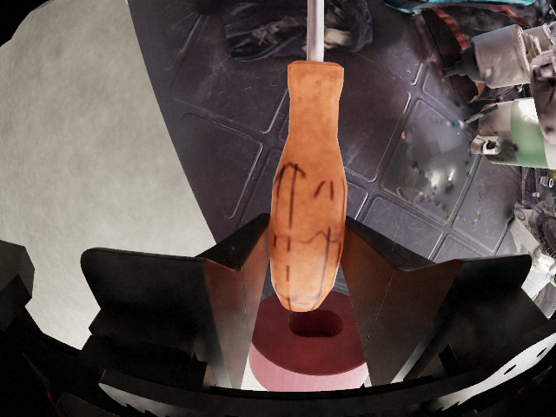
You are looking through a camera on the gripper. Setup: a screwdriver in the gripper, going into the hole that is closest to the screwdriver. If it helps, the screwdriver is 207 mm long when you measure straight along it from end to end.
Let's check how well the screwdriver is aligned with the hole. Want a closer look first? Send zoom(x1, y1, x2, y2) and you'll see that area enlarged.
zoom(150, 90, 470, 410)
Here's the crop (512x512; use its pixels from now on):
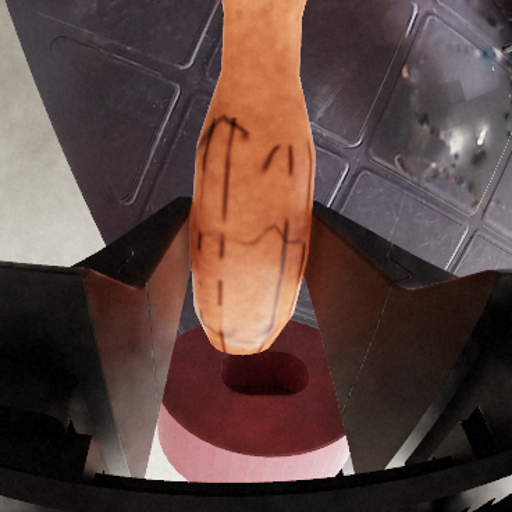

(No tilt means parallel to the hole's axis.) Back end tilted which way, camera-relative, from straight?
Toward the camera.

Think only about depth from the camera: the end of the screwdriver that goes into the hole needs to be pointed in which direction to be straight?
Toward the camera

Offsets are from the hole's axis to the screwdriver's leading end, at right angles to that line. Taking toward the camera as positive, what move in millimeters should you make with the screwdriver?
-9 mm

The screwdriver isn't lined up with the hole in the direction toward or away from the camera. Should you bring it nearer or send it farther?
Farther

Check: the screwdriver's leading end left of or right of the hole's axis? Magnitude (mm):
Left, 10 mm

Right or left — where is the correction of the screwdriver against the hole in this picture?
Right
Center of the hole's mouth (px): (265, 372)
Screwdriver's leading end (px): (240, 343)
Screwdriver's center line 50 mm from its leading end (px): (252, 203)
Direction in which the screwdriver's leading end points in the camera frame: [-0.01, 0.91, 0.42]
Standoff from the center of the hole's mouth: 19 mm
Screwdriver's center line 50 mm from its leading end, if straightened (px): (253, 192)
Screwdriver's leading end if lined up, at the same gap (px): (271, 331)
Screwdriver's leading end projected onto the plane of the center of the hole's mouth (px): (235, 385)
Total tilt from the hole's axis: 10 deg
